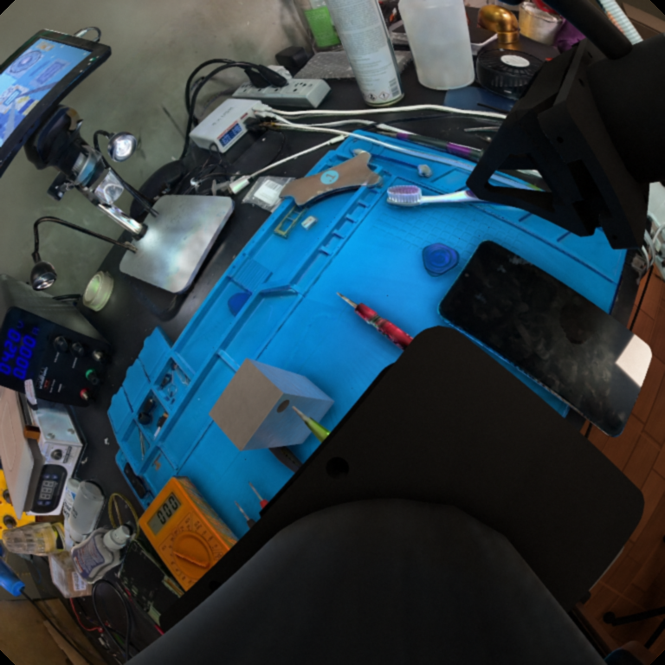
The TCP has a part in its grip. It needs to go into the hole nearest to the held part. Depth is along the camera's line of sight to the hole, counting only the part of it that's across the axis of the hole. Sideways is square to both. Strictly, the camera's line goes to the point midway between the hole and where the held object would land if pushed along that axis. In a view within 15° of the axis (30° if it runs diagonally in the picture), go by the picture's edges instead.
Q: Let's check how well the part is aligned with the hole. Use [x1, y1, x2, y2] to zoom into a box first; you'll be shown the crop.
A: [250, 380, 350, 480]
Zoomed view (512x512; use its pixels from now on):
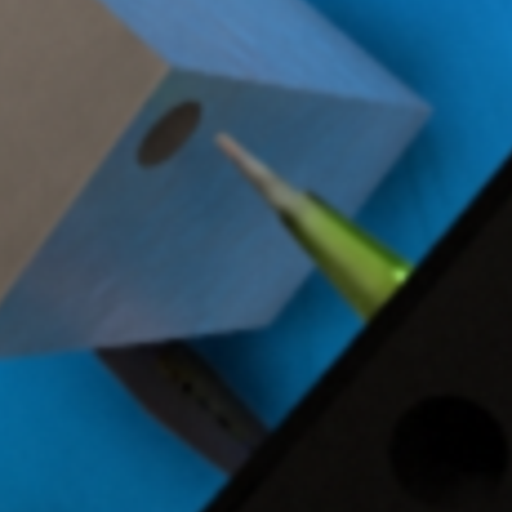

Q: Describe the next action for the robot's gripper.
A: Move the part 3.2 mm down in the image and 2.5 mm towards the camera. Then push it straight in.

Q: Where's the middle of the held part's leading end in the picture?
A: [218, 136]

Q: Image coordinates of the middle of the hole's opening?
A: [169, 134]

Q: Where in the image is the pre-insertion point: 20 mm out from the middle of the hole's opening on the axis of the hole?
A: [310, 264]

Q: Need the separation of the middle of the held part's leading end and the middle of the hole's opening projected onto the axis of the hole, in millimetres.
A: 3.0

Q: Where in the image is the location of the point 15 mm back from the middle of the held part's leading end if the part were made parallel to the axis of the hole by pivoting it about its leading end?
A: [323, 232]

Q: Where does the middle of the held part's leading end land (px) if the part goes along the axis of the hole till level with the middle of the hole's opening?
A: [198, 118]
